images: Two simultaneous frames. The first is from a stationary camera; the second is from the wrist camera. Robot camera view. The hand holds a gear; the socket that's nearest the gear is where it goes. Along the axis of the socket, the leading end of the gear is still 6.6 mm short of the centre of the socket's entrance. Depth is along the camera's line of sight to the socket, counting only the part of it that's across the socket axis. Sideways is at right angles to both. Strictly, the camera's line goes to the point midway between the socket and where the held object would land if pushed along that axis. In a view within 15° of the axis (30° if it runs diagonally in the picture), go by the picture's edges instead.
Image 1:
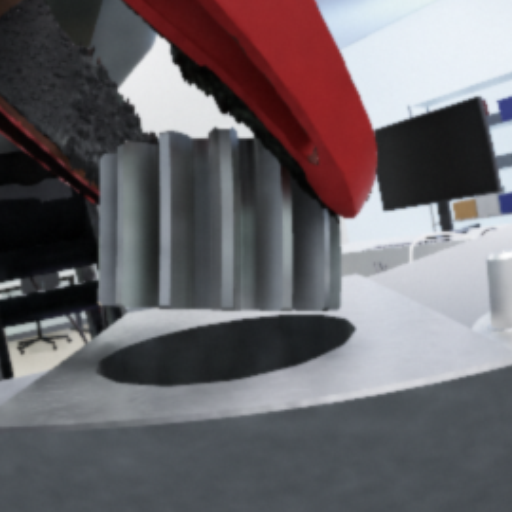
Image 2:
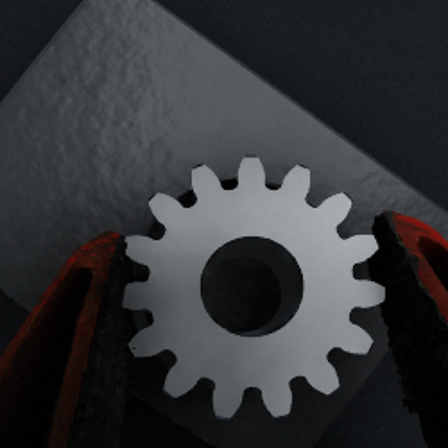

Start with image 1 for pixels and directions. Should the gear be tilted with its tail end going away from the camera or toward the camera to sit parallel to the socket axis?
toward
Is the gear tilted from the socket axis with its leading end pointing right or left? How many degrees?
10.7° left
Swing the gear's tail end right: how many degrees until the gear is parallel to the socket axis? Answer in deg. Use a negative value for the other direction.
-10.7
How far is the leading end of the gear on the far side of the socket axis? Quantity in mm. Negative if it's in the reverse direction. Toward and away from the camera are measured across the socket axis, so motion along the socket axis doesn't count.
-0.3
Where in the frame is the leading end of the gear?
(218, 307)
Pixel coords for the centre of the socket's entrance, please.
(225, 344)
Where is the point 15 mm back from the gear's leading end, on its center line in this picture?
(219, 220)
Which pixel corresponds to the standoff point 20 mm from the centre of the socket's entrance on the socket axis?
(206, 230)
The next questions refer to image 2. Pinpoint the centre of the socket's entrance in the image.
(239, 287)
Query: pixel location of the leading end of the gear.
(242, 294)
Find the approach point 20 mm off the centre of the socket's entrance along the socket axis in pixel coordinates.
(246, 306)
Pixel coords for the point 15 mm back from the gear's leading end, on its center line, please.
(247, 290)
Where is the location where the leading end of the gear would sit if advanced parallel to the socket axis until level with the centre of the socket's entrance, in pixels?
(240, 289)
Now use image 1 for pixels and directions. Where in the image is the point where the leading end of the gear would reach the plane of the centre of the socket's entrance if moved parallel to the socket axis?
(224, 344)
